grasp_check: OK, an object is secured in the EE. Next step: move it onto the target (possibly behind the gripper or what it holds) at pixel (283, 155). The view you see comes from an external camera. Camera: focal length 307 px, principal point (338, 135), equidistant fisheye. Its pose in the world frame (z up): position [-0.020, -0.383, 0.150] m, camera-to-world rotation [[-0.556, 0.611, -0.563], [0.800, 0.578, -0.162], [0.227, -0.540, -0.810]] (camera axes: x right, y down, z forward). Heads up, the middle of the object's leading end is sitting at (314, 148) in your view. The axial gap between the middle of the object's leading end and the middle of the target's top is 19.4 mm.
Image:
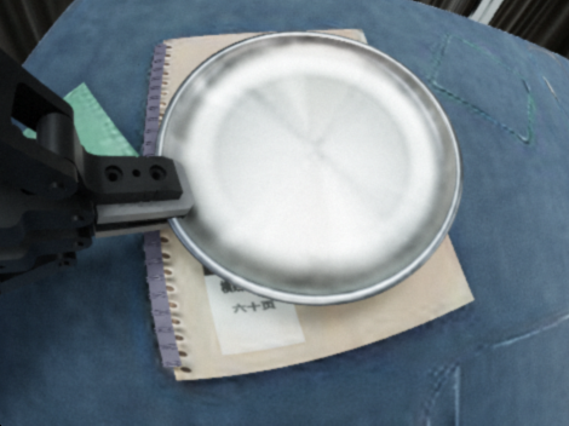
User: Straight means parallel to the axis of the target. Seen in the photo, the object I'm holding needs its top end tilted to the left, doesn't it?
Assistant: No
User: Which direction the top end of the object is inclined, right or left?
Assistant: It is inclined to the left.
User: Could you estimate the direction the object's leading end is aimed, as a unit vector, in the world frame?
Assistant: [-0.03, 0.05, -1.00]
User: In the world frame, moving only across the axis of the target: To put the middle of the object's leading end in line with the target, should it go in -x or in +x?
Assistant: +x
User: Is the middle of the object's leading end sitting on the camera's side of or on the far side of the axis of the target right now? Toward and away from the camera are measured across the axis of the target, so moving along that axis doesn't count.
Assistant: Camera's side
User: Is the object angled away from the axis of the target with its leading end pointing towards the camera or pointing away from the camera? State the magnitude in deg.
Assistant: 0°
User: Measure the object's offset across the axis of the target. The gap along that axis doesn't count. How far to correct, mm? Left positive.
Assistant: 14 mm
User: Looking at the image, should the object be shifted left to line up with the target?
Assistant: Yes
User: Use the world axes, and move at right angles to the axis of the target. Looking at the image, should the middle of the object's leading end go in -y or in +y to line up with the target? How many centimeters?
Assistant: 1.4 cm -y
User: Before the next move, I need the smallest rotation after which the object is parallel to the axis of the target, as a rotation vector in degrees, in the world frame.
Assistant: [-3, -2, 0]
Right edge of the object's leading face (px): (427, 170)
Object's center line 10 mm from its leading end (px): (317, 136)
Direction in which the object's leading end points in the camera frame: [-0.17, 0.55, 0.82]
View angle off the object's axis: 32°
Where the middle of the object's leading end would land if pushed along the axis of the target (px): (308, 168)
